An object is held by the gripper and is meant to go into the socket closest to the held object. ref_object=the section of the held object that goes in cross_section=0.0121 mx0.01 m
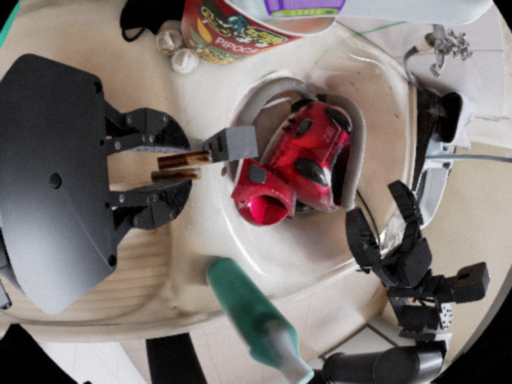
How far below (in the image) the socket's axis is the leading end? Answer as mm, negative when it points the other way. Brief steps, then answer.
Leading end at [211, 156], socket at [210, 148]
Gap along the axis ≈ 2.5 mm
Pushed straight in, it lands at [213, 156]
Its miss has a component of 8.2 px toward the bottom of the picture
Scale that way ≈ 0.98 px/mm
Offset = 8.2 / 0.98 = 8.4 mm
So: 8.4
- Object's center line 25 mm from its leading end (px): [186, 159]
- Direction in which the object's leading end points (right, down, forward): [0.90, -0.17, 0.41]
